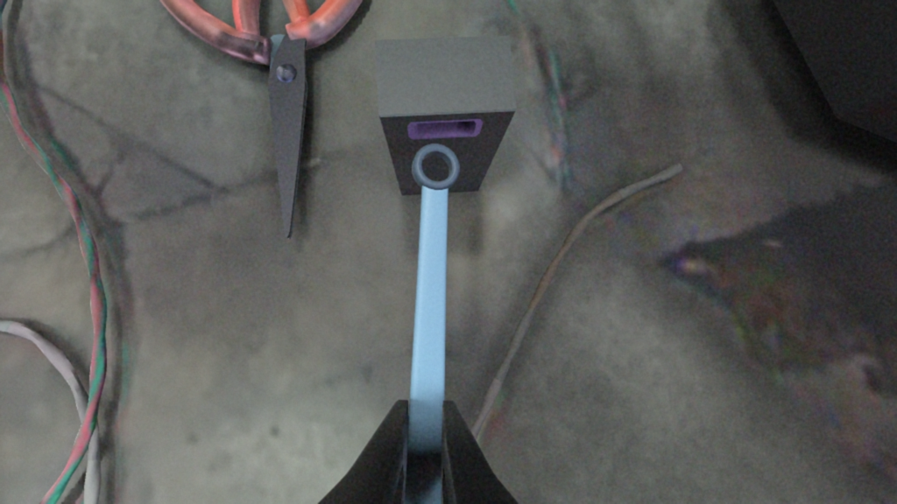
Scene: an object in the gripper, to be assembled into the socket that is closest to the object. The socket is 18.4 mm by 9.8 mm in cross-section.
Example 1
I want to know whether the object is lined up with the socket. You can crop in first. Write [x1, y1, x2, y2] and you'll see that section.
[330, 60, 610, 340]
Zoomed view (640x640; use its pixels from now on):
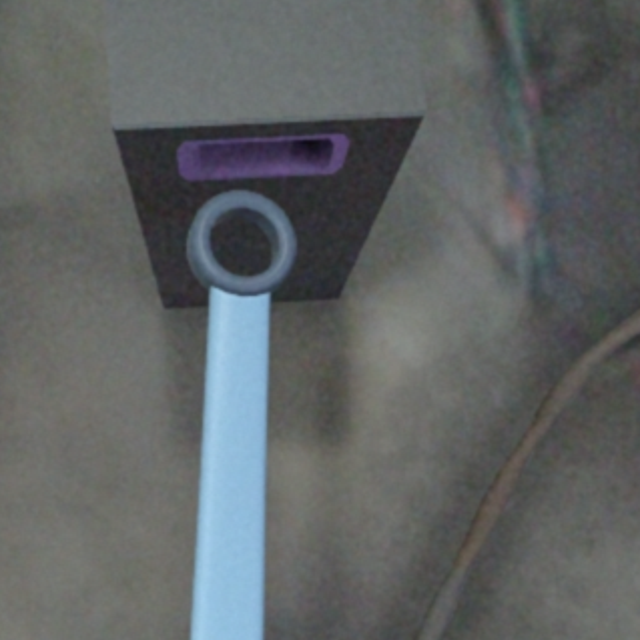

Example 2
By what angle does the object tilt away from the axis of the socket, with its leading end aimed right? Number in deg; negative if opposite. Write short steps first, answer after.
Leading end at x=243, y=195
50 mm back along its center line: x=228, y=587
If it were straight, that would be at x=272, y=586
The difference has a component of 43.9 px left
At about 8.17 px/mm, that's 43.9 / 8.17 = 5.4 mm
Its back end leans asin(5.4 / 50) = 6° that way, so its leading end points right
So: 6

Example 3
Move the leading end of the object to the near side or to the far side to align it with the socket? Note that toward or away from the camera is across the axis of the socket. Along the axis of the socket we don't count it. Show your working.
Leading end at x=243, y=195, socket at x=262, y=158
Gap along the axis ≈ 5.8 mm
Pushed straight in, it lands at x=240, y=152
Its miss has a component of 7.5 px to the near side
Scale that way ≈ 3.4 px/mm
Offset = 7.5 / 3.4 = 2.2 mm
So: Far side

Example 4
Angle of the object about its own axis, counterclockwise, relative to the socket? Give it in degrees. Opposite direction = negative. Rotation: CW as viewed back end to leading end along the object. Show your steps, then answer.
Across its leading end, its midline runs from x=211, y=191 to x=275, y=199
Matched to the socket, that would run from x=211, y=193 to x=276, y=196
So it's rolled about 11° clockwise
So: -11

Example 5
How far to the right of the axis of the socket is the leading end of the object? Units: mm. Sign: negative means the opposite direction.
-2.8
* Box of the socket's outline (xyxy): [191, 138, 336, 177]
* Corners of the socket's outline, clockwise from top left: x=191, y=144, x=336, y=138, x=327, y=171, x=194, y=177
